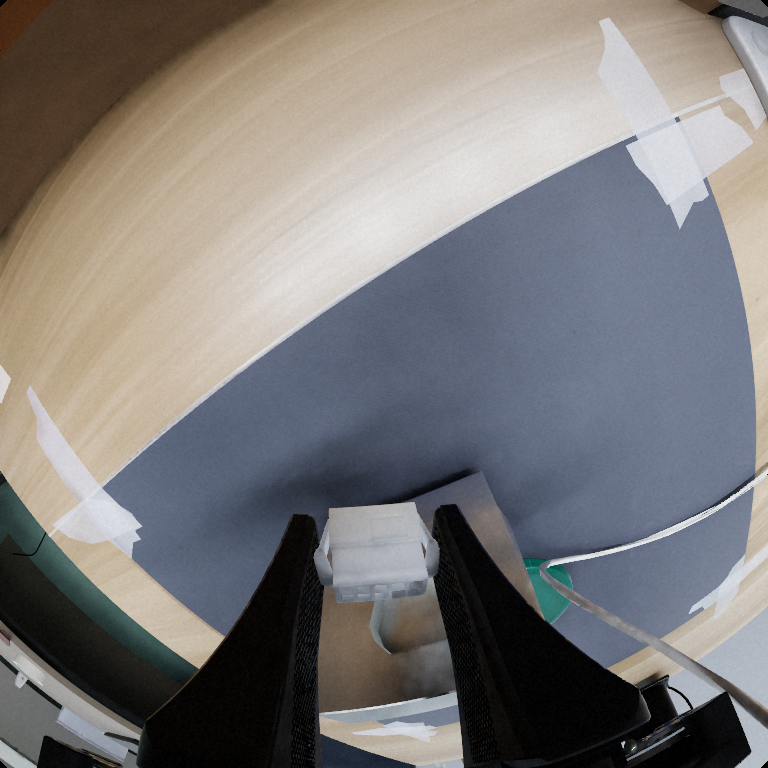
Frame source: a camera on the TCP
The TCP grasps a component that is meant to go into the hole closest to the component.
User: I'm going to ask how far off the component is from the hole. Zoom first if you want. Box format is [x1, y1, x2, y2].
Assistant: [290, 430, 540, 680]
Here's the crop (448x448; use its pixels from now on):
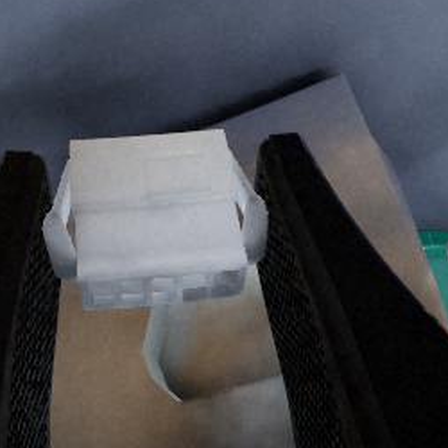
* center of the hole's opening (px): x=231, y=317
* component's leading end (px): x=155, y=239
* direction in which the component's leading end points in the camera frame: [0.00, 0.85, 0.52]
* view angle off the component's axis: 30.7°
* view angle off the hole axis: 29.5°
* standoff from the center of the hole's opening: 34 mm
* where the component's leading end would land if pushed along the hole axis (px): x=231, y=318

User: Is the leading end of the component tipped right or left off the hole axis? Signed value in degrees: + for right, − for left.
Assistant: -24.0

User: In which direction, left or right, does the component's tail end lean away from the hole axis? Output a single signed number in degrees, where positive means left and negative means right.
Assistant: -24.0

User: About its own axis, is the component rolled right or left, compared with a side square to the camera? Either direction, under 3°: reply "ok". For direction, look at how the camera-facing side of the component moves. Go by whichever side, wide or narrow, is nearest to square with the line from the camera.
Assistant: right
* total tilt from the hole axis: 24.0°
